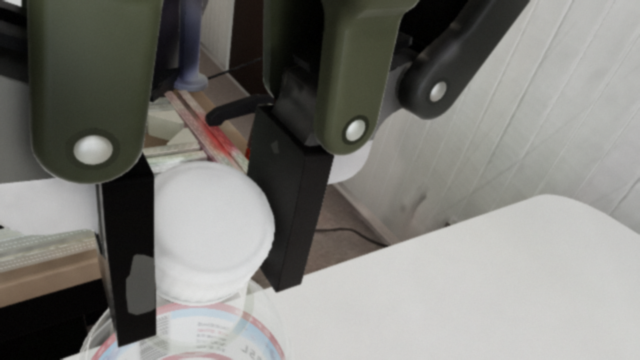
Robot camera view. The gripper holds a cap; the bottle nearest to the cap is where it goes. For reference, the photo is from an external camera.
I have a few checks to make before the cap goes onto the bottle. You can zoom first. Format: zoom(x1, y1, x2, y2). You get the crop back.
zoom(60, 110, 310, 360)
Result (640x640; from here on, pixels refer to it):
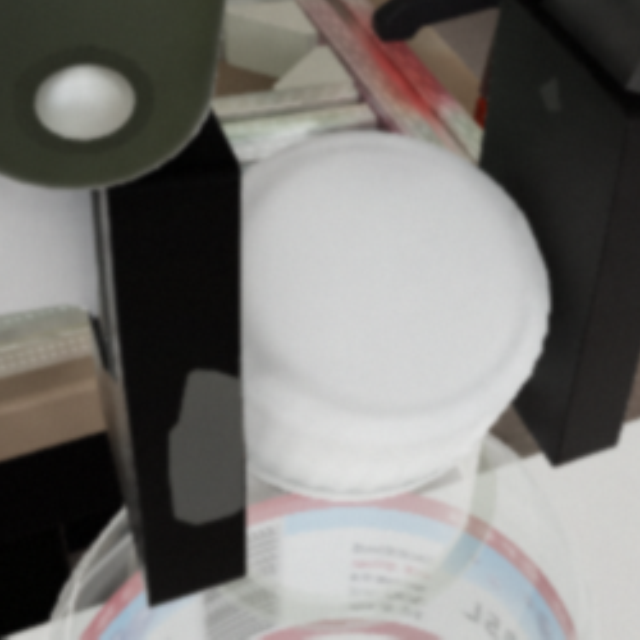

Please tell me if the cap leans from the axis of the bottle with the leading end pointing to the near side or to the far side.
Far side

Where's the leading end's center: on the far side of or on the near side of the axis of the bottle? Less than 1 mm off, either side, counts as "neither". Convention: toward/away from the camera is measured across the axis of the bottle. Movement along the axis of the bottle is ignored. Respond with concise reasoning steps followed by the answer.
Leading end at (355, 340), bottle at (350, 485)
Gap along the axis ≈ 20.7 mm
Pushed straight on, it lands at (346, 489)
Its miss has a component of 4.3 px to the near side
Scale that way ≈ 8.2 px/mm
Offset = 4.3 / 8.2 = 0.5 mm
=> neither

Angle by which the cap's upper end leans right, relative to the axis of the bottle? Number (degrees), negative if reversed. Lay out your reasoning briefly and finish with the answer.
Leading end at (355, 340)
10 mm back along its center line: (376, 294)
If it were straight, that would be at (360, 254)
The difference has a component of 17.7 px right
At about 12.6 px/mm, that's 17.7 / 12.6 = 1.4 mm
Its upper end leans asin(1.4 / 10) = 8° that way, so its leading end points left
=> 8

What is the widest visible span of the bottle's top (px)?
312

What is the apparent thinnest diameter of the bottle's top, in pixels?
242

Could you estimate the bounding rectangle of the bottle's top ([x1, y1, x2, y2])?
[186, 377, 497, 622]

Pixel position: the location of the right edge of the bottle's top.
(498, 481)

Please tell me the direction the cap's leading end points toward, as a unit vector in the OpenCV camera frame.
[-0.41, 0.50, 0.76]

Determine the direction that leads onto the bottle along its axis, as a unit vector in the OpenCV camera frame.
[-0.21, 0.81, 0.54]

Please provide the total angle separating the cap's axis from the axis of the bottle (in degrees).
25
